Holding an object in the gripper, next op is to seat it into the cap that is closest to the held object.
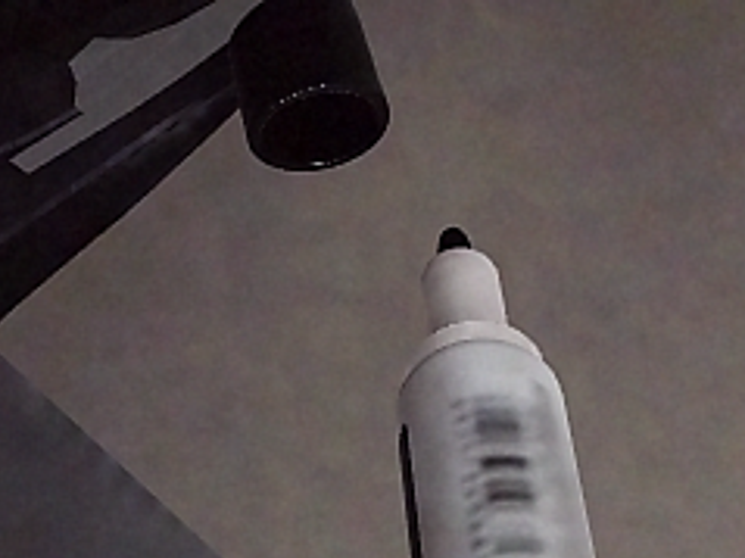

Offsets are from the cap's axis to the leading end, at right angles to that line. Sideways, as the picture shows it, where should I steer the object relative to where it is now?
Further left
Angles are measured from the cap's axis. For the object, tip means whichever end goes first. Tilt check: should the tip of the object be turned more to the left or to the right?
left
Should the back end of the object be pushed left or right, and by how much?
Right, 5°
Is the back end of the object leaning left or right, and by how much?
Left, 5°
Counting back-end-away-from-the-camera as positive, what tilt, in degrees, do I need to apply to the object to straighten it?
26 degrees
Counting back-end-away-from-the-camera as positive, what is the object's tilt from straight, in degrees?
-26 degrees
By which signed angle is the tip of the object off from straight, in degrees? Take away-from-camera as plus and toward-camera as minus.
+26°
